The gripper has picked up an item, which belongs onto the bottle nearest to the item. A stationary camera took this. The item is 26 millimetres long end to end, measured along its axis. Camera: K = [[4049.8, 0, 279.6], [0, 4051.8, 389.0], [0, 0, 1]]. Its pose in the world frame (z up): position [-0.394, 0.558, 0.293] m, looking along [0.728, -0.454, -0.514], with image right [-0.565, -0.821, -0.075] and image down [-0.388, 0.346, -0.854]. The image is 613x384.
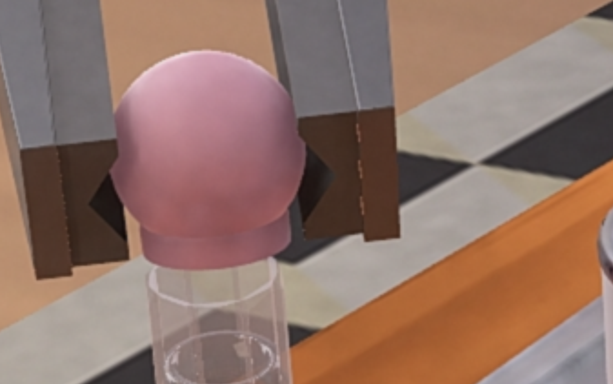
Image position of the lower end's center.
[216, 246]
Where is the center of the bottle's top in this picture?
[213, 274]
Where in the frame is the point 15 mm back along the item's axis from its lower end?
[205, 135]
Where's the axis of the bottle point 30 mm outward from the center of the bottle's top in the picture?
[193, 66]
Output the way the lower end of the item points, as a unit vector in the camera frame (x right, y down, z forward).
[0.10, 0.93, 0.36]
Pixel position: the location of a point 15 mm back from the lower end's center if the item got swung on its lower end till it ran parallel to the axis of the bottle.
[207, 143]
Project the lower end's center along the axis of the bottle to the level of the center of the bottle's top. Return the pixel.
[219, 273]
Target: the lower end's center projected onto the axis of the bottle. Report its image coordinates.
[211, 247]
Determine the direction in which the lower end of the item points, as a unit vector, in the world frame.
[-0.15, 0.08, -0.98]
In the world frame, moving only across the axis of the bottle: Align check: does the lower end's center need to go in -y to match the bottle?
no
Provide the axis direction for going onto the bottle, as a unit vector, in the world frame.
[0.00, 0.00, -1.00]
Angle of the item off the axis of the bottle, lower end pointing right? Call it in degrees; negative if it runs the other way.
+1
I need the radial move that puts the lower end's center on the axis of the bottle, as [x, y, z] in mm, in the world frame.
[0.3, 0.7, 0.0]
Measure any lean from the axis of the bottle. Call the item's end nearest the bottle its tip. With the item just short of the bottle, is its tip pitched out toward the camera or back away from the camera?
Out toward the camera
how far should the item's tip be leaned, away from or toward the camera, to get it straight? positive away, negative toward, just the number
+10°
